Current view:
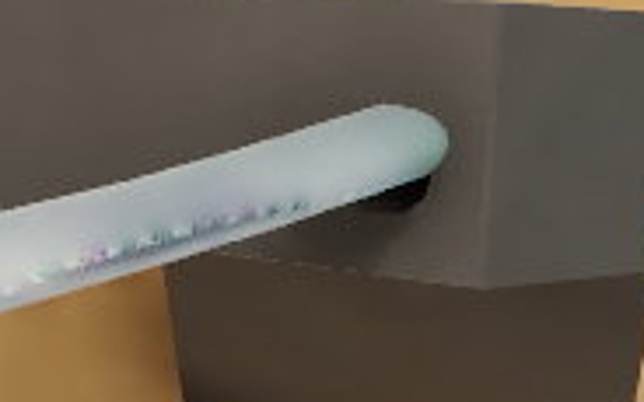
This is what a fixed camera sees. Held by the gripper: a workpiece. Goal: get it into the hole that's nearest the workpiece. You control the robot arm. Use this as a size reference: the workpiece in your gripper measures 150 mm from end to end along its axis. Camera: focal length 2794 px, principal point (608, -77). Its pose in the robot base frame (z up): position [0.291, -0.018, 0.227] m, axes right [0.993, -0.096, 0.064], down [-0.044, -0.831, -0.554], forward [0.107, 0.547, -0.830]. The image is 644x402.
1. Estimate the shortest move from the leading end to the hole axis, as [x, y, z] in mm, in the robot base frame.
[-3.4, -0.4, -2.9]
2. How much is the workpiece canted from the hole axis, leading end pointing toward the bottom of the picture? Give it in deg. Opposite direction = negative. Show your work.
Leading end at (417, 135)
30 mm back along its center line: (139, 226)
If it were straight, that would be at (101, 140)
The difference has a component of 86.9 px toward the bottom of the picture
At about 19.38 px/mm, that's 86.9 / 19.38 = 4.5 mm
Its back end leans asin(4.5 / 30) = 9° that way, so its leading end points toward the top of the picture
Final answer: -9
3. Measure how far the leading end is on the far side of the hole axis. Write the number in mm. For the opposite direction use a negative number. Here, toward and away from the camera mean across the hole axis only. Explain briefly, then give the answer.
Leading end at (417, 135), hole at (376, 167)
Gap along the axis ≈ 1.6 mm
Pushed straight in, it lands at (431, 135)
Its miss has a component of 55.0 px nearer to the camera
Scale that way ≈ 13.5 px/mm
Offset = 55.0 / 13.5 = 4.1 mm
Final answer: -4.1
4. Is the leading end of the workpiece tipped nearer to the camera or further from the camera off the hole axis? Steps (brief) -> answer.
If it were straight, the workpiece would be seen about 33° from end-on
It's seen about 30° from end-on
Its back end leans 33 - 30 = 3° nearer to the camera, so its leading end points further from the camera
Final answer: further
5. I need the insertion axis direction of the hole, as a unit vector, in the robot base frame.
[0.57, 0.38, -0.73]
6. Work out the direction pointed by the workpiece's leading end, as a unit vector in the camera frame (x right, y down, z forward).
[0.42, -0.09, 0.91]
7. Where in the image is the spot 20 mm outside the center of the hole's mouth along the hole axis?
(177, 173)
